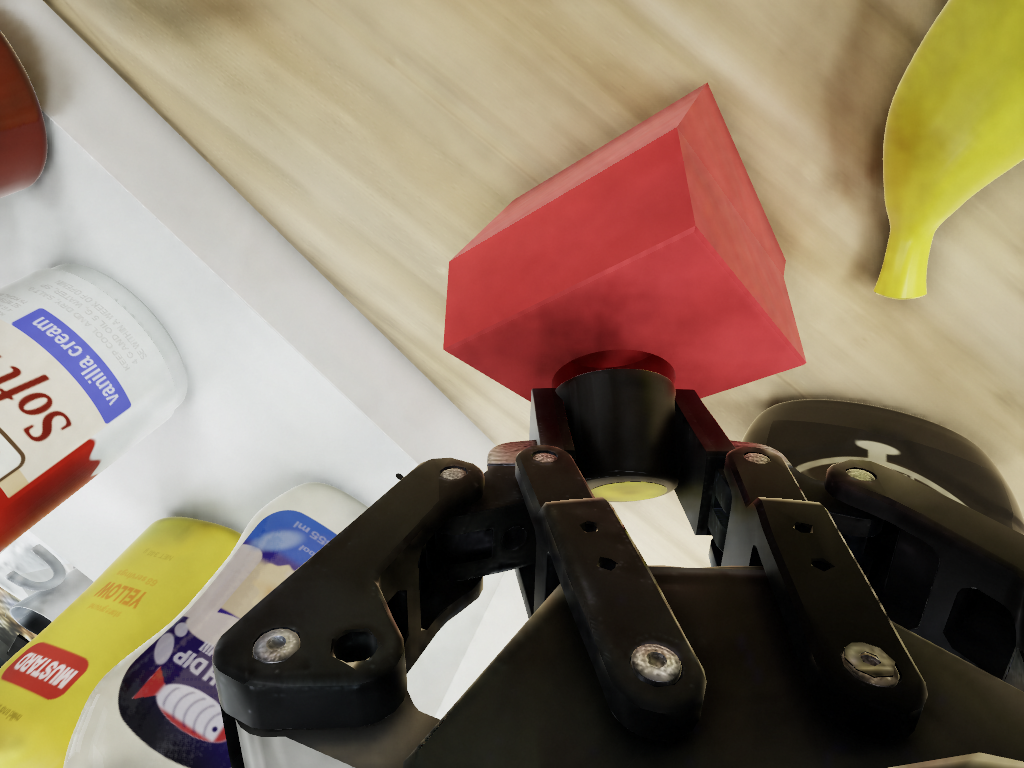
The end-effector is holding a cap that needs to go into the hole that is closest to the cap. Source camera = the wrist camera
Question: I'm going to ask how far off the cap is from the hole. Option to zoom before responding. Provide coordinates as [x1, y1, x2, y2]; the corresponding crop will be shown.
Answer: [510, 220, 810, 520]
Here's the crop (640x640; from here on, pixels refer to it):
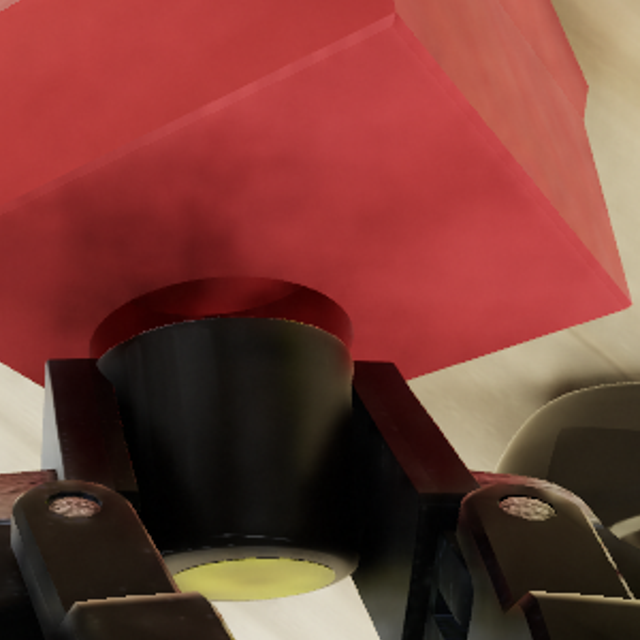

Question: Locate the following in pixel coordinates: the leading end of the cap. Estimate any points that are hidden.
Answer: [220, 370]

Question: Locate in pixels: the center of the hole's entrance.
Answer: [219, 348]

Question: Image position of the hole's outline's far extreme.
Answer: [224, 408]

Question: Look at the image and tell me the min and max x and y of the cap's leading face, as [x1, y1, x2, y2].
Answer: [92, 315, 352, 416]

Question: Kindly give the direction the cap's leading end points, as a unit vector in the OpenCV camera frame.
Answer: [-0.01, -0.91, 0.40]

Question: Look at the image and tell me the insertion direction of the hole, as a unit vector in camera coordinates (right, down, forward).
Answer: [0.00, -0.86, 0.50]

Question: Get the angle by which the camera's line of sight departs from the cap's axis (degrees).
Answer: 67°

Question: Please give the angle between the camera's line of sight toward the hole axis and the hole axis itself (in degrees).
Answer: 60°

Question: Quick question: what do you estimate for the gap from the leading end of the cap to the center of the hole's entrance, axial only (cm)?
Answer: 0.82 cm

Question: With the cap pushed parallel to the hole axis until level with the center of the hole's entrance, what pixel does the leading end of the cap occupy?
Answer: [215, 314]

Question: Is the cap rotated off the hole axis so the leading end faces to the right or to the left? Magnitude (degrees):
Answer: Right, 1°

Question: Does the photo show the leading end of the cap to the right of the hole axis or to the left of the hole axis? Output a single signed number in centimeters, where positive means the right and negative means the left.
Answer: -0.01

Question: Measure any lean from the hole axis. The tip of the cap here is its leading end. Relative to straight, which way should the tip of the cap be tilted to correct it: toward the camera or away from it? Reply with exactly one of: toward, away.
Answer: away

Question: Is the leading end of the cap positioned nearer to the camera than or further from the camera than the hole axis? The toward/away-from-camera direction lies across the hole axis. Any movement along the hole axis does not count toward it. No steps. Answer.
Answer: Nearer

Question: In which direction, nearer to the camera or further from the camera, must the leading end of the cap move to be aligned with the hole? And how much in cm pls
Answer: Further, 0.88 cm
